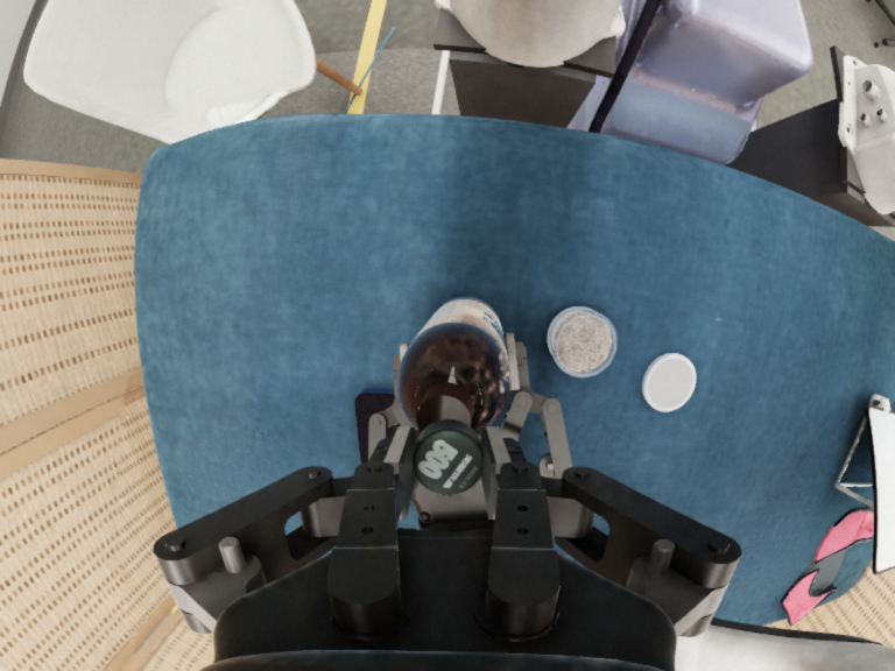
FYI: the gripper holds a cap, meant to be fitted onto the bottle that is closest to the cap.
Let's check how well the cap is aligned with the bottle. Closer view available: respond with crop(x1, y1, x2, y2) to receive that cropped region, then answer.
crop(350, 380, 490, 520)
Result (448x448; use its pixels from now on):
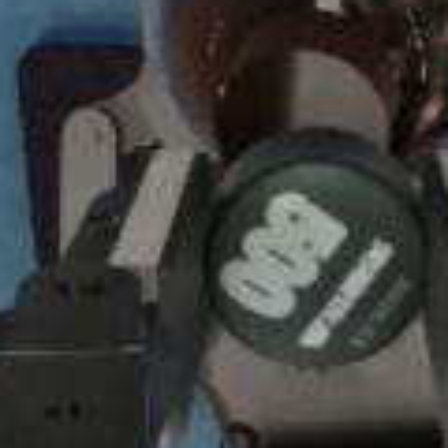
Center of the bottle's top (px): (300, 132)
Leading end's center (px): (317, 226)
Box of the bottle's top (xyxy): [213, 49, 389, 208]
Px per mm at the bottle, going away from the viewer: 6.6
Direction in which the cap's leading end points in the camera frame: [0.01, -0.05, 1.00]
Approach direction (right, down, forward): [0.10, -0.21, 0.97]
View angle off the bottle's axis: 26°
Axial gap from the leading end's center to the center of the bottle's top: 9 mm
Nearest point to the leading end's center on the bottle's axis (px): (292, 161)
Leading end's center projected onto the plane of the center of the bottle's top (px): (323, 195)

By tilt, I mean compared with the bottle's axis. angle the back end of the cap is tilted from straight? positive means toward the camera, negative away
+10°

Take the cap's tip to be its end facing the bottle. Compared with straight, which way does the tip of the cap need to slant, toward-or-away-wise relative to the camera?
Toward the camera

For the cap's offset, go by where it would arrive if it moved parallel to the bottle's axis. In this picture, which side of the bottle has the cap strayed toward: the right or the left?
It has strayed toward the right.

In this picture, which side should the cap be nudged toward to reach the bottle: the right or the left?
It should be nudged toward the left.

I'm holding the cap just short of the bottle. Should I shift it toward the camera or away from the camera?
I should shift it toward the camera.

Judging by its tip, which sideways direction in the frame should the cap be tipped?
Right

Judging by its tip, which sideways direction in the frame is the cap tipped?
Left
